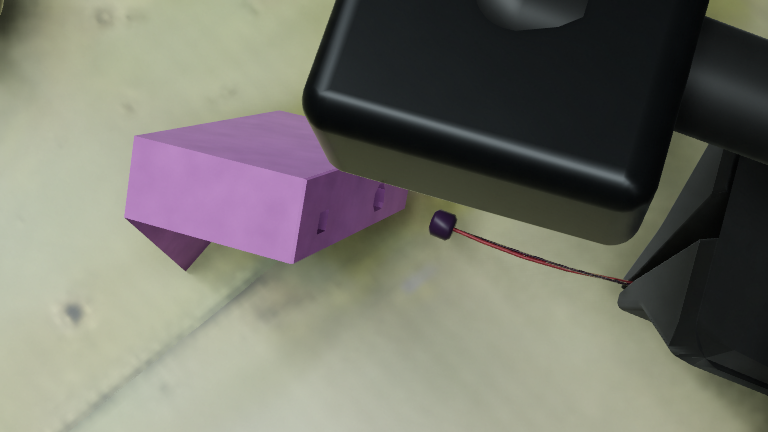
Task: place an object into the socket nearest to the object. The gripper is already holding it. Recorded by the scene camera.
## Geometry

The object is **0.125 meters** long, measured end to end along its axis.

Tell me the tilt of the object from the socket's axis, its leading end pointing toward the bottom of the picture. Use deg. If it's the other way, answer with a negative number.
-6
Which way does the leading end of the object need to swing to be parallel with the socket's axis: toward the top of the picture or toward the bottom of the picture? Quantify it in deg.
6 degrees down
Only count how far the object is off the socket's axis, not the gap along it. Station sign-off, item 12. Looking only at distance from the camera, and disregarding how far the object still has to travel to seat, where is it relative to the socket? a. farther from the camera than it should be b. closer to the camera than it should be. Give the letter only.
b
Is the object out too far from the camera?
No
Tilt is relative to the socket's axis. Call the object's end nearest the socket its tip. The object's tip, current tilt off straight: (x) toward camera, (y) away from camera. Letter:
x
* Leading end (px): (431, 221)
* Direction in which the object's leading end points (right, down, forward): [-0.93, -0.34, 0.13]
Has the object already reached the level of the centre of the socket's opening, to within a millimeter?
No
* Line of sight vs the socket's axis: 73 degrees
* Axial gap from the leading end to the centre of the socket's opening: 14 mm
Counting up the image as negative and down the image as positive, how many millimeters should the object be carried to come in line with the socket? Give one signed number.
-2 mm
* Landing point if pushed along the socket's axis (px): (375, 206)
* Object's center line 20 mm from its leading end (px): (515, 251)
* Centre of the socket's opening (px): (379, 197)
